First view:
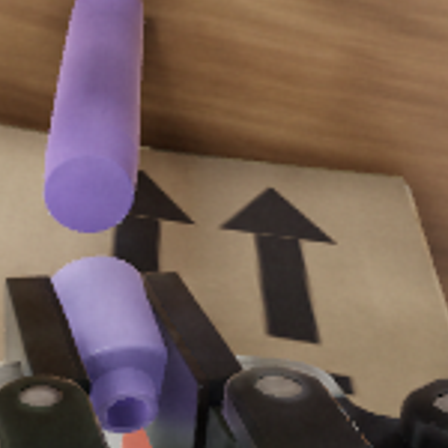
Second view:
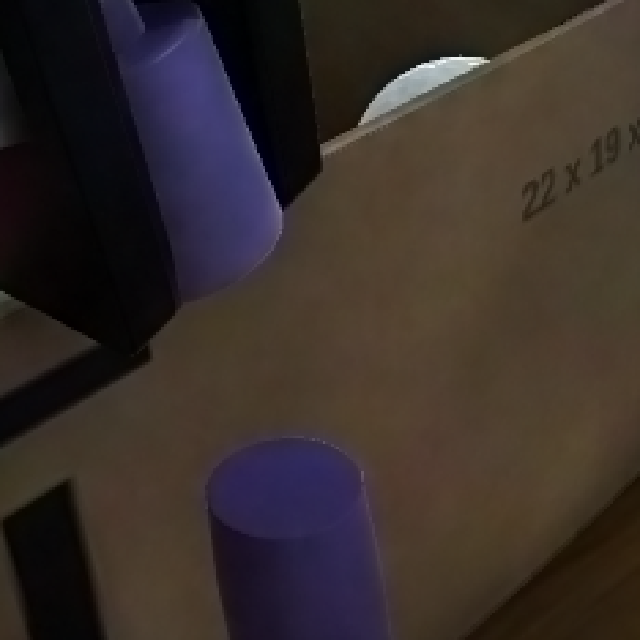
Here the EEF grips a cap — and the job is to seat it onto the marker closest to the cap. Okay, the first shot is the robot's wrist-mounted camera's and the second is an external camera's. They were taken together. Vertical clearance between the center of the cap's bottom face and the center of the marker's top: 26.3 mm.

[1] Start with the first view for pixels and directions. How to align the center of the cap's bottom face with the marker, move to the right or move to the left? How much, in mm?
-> left, 2.9 mm

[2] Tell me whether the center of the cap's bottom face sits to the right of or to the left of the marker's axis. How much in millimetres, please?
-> right, 2.9 mm
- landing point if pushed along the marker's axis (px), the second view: (244, 489)
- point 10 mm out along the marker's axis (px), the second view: (269, 398)
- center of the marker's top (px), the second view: (283, 483)
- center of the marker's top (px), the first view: (88, 195)

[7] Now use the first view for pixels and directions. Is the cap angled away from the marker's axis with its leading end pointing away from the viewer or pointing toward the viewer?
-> toward
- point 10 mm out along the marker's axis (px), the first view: (83, 224)

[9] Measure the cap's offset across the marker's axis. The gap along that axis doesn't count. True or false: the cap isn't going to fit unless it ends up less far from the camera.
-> True
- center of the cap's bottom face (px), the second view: (202, 252)
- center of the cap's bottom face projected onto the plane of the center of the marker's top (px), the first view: (103, 209)
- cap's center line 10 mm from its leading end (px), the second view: (155, 161)
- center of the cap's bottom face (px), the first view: (92, 293)

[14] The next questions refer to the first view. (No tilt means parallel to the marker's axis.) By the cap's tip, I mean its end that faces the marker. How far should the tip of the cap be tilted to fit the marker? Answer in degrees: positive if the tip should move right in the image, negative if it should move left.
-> +15°

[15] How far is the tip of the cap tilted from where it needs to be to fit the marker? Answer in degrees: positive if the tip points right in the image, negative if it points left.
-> -15°
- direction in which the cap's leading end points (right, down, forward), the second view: [0.43, 0.80, 0.42]

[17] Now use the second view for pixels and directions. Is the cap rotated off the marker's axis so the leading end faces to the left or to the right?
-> right

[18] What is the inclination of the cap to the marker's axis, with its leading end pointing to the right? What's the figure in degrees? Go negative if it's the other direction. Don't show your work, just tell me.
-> 15
